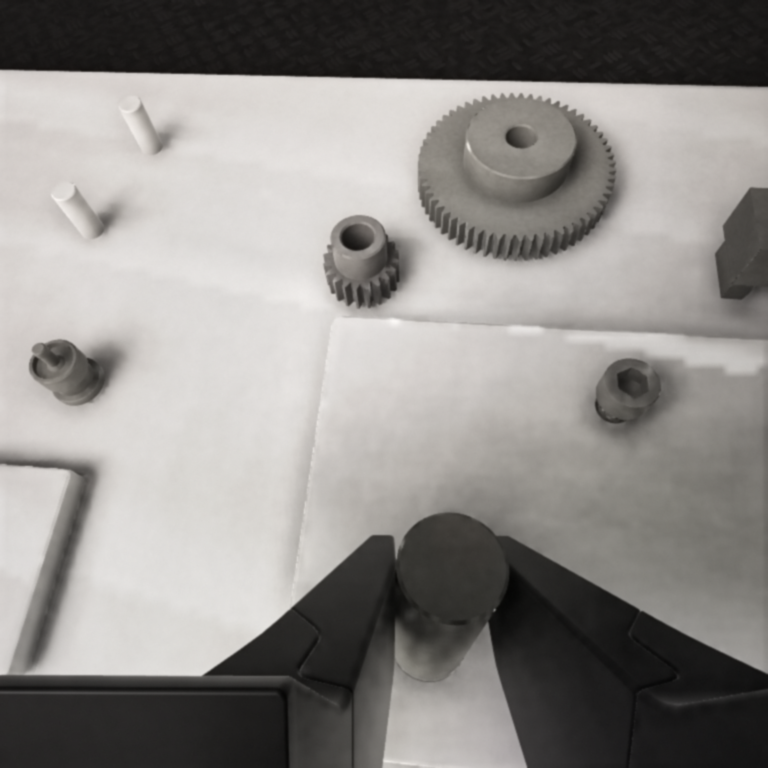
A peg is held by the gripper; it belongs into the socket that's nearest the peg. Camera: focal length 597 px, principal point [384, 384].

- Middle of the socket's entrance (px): [428, 638]
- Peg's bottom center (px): [428, 638]
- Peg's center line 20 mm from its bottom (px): [435, 615]
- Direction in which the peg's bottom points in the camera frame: [-0.01, 0.56, 0.83]
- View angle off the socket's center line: 2 degrees
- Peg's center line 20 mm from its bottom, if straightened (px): [430, 634]
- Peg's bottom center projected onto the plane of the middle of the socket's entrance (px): [427, 638]
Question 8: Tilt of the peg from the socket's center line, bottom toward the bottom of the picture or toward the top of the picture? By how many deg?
Down, 10 degrees
